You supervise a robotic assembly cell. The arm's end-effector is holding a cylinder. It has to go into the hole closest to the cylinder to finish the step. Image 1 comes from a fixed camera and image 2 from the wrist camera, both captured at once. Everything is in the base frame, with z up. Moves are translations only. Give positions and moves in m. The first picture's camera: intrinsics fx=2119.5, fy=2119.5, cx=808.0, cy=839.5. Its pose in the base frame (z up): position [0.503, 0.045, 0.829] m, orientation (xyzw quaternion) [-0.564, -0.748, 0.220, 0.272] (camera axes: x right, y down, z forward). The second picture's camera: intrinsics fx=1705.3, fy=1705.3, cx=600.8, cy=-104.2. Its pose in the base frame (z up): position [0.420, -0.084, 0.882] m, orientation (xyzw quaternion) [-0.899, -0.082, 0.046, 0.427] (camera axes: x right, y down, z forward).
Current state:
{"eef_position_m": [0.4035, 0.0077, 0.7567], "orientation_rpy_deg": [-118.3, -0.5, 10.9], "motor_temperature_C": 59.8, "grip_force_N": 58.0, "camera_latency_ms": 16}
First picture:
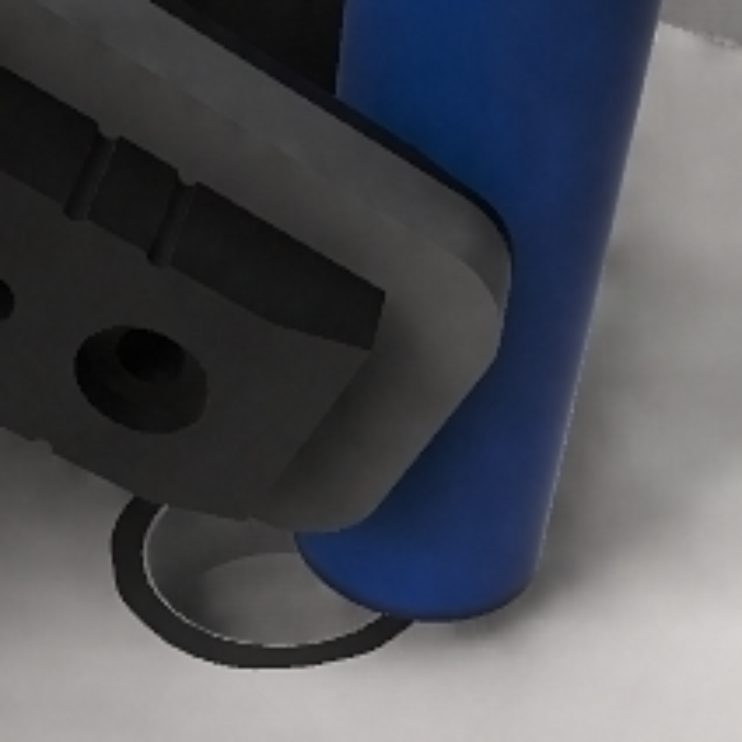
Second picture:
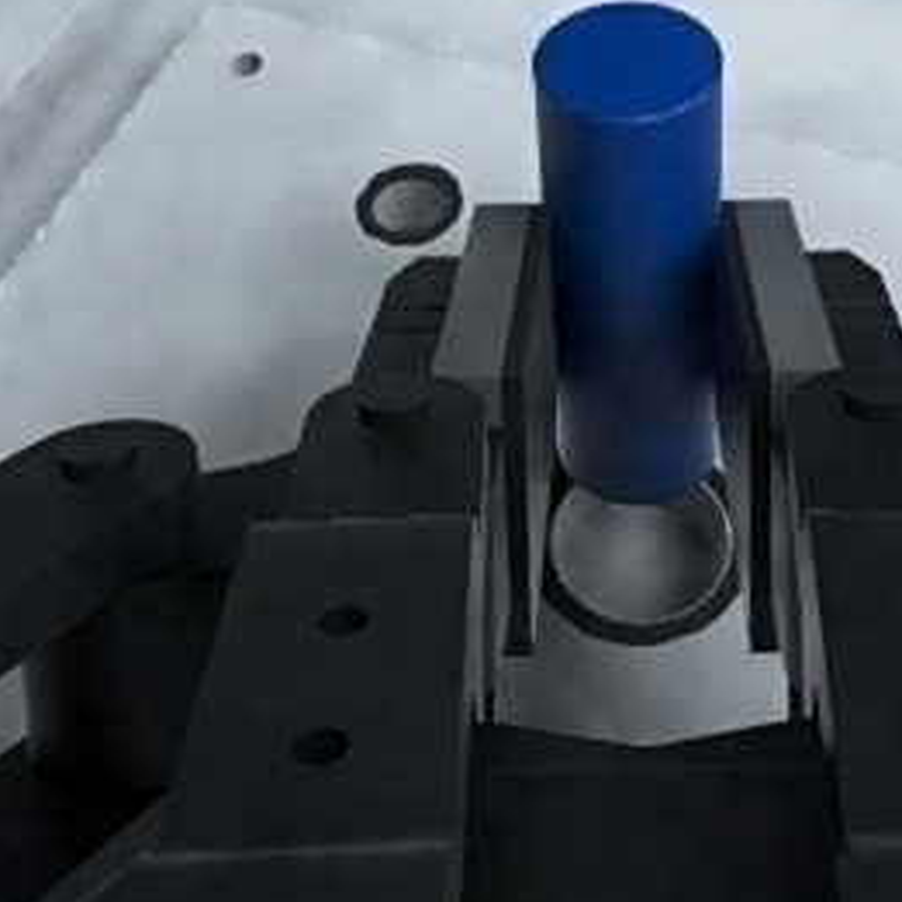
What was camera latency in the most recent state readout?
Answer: 16 ms
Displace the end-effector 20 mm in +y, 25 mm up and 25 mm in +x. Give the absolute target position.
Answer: [0.4285, 0.0277, 0.7817]
